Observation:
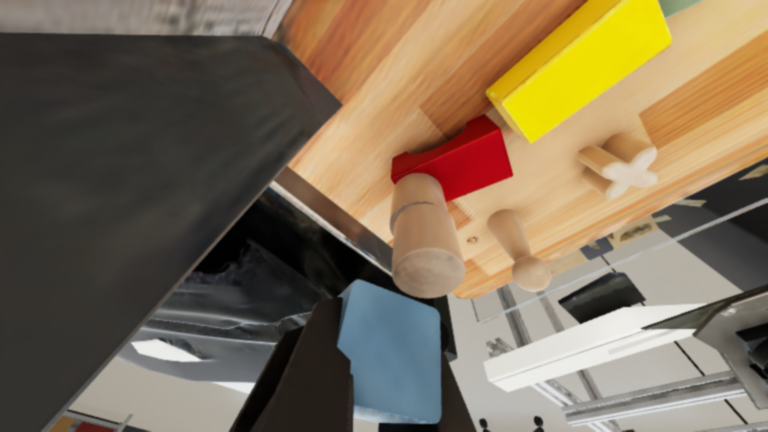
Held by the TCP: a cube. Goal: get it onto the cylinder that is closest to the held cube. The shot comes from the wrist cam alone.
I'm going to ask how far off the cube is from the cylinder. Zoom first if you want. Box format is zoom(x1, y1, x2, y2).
zoom(190, 112, 510, 432)
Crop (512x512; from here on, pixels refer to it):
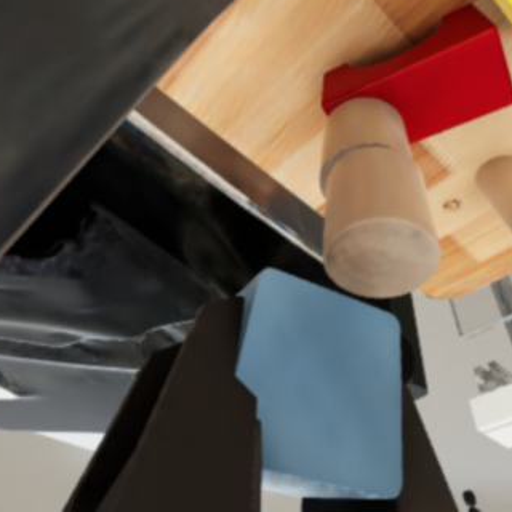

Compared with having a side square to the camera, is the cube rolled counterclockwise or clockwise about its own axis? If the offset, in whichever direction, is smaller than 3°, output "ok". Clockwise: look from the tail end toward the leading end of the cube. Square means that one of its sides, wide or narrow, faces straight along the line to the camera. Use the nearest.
Clockwise

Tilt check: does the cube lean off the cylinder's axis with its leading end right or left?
Right

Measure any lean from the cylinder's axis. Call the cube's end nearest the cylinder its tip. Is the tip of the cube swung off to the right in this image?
Yes.

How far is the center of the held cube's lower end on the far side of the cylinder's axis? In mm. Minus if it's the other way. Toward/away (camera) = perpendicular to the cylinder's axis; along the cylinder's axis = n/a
-1.5

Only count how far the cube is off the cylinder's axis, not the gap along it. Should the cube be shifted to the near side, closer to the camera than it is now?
No

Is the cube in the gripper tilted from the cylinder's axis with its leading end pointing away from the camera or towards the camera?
Towards

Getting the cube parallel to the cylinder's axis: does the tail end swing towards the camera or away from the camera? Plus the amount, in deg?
11° towards

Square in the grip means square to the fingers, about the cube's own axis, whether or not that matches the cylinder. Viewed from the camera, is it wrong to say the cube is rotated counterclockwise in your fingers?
No

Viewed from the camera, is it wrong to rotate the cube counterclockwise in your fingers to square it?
Yes

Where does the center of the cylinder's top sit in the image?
(381, 263)

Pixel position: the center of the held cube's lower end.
(300, 314)

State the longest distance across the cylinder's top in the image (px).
118

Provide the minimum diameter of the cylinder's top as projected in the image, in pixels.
79

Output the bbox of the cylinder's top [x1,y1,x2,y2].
[322, 221, 440, 300]

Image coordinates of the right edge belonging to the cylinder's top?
(441, 264)

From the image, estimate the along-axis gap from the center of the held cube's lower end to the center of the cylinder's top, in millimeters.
15.6

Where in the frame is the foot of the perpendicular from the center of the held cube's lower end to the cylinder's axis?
(387, 320)

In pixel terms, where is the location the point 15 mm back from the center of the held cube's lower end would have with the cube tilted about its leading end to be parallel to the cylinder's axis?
(293, 386)

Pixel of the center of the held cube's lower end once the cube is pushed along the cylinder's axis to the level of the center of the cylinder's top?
(305, 258)
